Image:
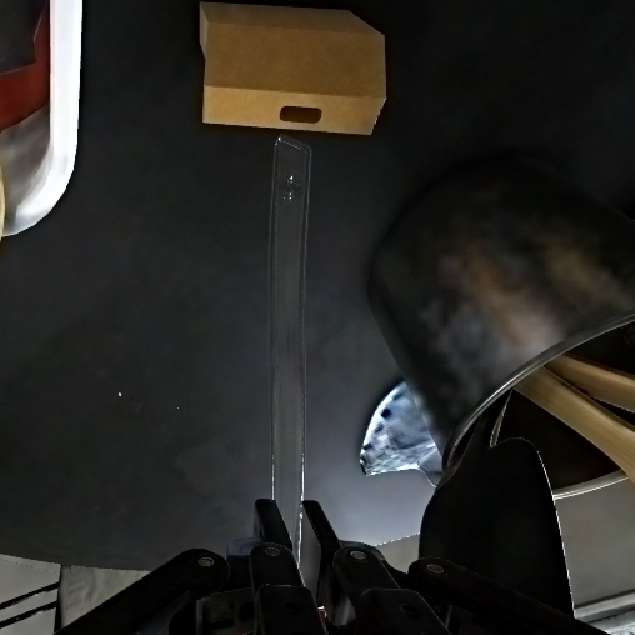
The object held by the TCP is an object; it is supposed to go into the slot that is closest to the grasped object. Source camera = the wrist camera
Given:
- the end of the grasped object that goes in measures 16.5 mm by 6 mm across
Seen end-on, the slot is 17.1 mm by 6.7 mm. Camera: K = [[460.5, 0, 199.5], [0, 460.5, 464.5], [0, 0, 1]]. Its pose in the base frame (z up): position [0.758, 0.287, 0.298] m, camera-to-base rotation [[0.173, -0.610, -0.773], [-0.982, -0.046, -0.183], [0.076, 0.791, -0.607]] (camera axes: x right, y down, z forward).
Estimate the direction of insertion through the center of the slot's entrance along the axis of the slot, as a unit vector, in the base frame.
[0.45, -0.05, -0.89]
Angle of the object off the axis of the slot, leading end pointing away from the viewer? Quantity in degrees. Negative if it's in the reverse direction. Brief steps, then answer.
If it were straight, the object would be seen about 43° from end-on
It's seen about 48° from end-on
Its rear end leans 48 - 43 = 5° away from the viewer, so its leading end points toward the viewer
=> -5
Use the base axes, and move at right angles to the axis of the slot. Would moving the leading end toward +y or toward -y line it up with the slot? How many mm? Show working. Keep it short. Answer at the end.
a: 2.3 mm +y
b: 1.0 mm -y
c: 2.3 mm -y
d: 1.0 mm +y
Move to the right ≈ 2.5 mm, along [0.31, -0.93, 0.21]
Move away from the viewer ≈ -0.2 mm, along [-0.84, -0.37, -0.40]
y: 2.5 × -0.93 + -0.2 × -0.37 = -2.3 mm
=> c
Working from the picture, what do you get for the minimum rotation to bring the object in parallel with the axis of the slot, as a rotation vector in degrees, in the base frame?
[-1, 5, -1]
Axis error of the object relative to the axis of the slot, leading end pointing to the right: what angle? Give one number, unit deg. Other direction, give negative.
1
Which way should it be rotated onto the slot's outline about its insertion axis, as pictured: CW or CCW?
CCW
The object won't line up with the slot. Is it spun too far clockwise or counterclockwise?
It's spun 22° too far clockwise.
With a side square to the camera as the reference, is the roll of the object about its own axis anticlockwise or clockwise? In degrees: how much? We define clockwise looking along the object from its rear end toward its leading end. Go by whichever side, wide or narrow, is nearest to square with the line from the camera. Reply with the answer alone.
32 degrees clockwise
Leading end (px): [293, 142]
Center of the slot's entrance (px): [300, 114]
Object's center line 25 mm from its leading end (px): [291, 199]
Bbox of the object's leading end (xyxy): [275, 131, 311, 152]
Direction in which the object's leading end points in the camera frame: [0.06, -0.99, 0.12]
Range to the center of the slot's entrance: 23.9 cm
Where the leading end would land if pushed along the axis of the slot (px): [294, 116]
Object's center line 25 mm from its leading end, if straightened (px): [292, 195]
